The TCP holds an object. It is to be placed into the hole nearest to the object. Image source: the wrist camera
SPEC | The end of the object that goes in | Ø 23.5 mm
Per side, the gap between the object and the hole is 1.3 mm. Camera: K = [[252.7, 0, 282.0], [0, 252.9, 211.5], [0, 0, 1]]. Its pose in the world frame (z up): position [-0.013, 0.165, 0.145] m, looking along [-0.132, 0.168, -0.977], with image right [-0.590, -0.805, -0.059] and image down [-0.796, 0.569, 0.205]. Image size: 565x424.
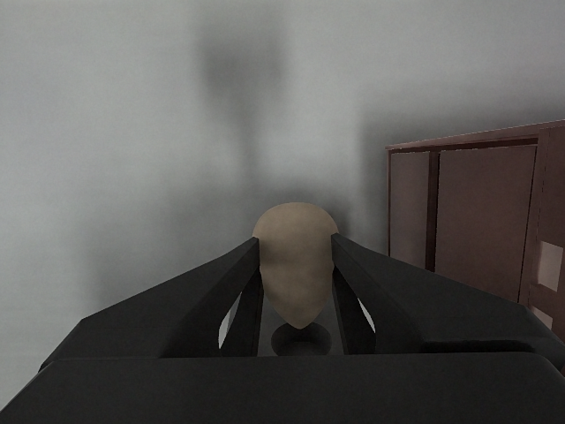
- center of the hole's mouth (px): (301, 339)
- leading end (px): (299, 328)
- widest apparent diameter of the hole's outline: 61 px
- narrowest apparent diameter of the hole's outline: 43 px
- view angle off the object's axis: 64°
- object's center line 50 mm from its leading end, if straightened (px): (295, 221)
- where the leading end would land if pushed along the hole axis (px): (300, 330)
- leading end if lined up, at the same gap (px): (301, 337)
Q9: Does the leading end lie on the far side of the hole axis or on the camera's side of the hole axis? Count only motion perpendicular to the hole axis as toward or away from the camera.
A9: far side
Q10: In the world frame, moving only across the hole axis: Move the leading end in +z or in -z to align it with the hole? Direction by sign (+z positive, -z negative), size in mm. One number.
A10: 5.5
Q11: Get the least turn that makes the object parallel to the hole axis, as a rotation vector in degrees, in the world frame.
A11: [-6, -9, -1]
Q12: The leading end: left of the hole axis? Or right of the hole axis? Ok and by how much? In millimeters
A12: left, 0.3 mm
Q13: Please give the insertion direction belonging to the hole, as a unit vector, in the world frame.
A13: [-0.84, 0.55, 0.00]
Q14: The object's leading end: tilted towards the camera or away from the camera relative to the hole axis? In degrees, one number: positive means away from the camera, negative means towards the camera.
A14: -11
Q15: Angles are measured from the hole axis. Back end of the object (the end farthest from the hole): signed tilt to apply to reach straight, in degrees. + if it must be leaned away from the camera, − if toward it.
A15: -11°
